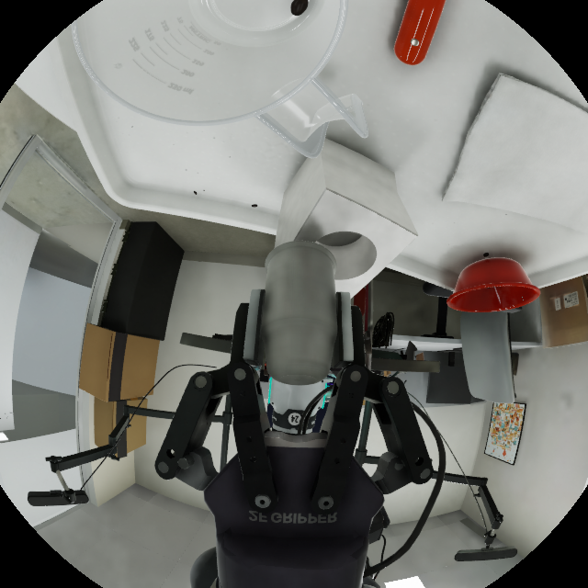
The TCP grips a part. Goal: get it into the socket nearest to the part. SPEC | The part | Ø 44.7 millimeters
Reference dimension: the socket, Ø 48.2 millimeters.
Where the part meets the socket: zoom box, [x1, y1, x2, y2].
[200, 130, 470, 400]
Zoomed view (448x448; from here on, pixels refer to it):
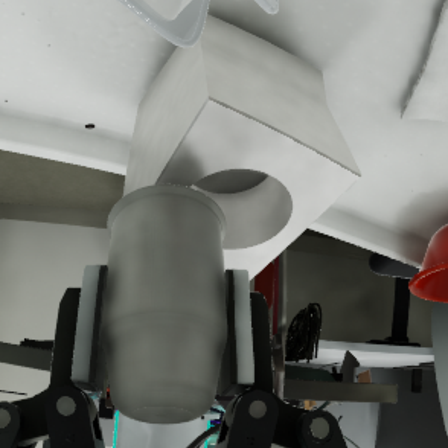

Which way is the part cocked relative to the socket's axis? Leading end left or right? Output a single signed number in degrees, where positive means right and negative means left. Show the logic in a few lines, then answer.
Leading end at (166, 225)
50 mm back along its center line: (163, 345)
If it were straight, that would be at (163, 347)
The difference has a component of 1.2 px right
At about 3.25 px/mm, that's 1.2 / 3.25 = 0.4 mm
Its back end leans asin(0.4 / 50) = 0° that way
So: 0

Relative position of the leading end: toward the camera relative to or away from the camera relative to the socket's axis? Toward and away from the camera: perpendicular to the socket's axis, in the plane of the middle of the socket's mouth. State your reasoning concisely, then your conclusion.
Leading end at (166, 225), socket at (235, 213)
Gap along the axis ≈ 13.4 mm
Pushed straight in, it lands at (167, 201)
Its miss has a component of 15.7 px toward the camera
Scale that way ≈ 1.72 px/mm
Offset = 15.7 / 1.72 = 9.1 mm
So: Toward

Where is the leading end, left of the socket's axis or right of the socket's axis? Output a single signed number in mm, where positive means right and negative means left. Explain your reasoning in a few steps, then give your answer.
Leading end at (166, 225), socket at (235, 213)
Gap along the axis ≈ 13.4 mm
Pushed straight in, it lands at (167, 201)
Its miss has a component of 67.6 px left
Scale that way ≈ 2.46 px/mm
Offset = 67.6 / 2.46 = 27.5 mm
So: -27.5

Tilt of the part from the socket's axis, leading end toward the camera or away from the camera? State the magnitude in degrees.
Away, 2 degrees

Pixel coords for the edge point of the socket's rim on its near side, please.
(237, 168)

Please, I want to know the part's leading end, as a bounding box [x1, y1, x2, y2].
[109, 181, 224, 261]

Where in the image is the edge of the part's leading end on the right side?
(224, 222)

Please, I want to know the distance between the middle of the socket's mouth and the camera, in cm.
16.8 cm

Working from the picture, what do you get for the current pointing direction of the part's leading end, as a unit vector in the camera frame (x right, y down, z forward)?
[0.03, -0.80, 0.60]

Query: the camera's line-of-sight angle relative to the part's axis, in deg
46 degrees
